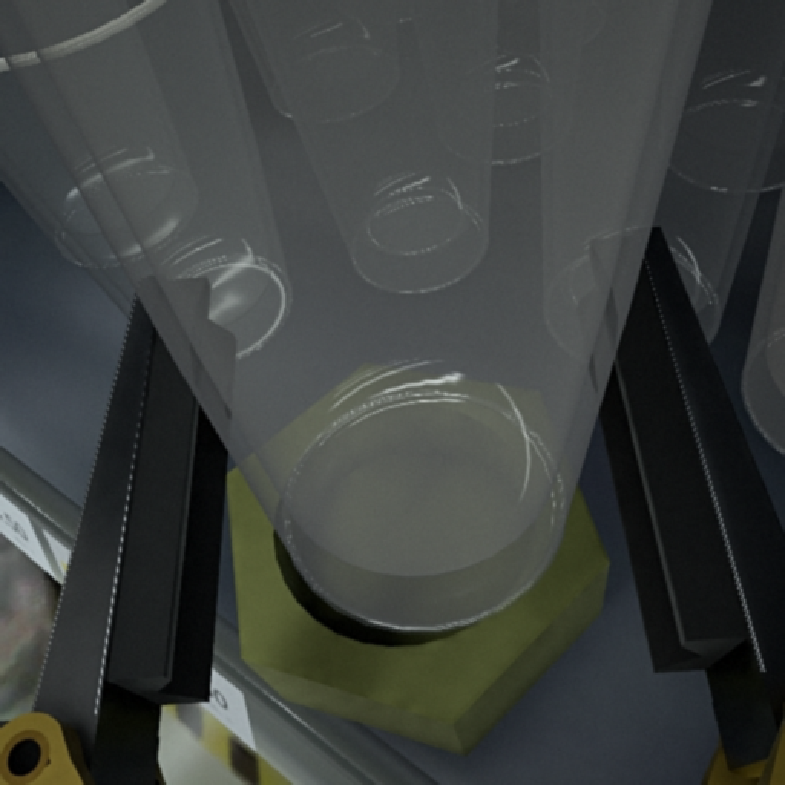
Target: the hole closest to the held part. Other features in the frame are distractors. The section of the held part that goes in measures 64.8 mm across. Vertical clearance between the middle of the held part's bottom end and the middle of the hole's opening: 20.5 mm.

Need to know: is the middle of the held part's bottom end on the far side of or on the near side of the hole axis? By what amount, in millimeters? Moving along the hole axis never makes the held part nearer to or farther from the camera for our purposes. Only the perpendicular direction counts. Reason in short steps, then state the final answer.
Bottom at [423, 501], hole at [401, 513]
Gap along the axis ≈ 20.5 mm
Pushed straight in, it lands at [433, 540]
Its miss has a component of 35.1 px to the near side
Scale that way ≈ 3.68 px/mm
Offset = 35.1 / 3.68 = 9.5 mm
Answer: 9.5 mm to the near side
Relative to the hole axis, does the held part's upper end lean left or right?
right
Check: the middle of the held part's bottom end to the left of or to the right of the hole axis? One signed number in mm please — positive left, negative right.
-5.6
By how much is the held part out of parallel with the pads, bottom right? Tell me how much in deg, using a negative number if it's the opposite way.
0
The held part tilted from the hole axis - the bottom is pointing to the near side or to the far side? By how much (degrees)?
4 degrees to the near side
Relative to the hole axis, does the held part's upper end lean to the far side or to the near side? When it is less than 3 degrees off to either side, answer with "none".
far side
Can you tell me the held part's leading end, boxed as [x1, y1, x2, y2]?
[286, 395, 564, 636]
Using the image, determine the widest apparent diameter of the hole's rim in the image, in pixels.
265
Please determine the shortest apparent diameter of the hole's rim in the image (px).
238
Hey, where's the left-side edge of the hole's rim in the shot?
[274, 552]
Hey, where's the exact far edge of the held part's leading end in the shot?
[389, 399]
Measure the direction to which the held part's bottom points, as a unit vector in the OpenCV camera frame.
[0.10, 0.65, 0.76]
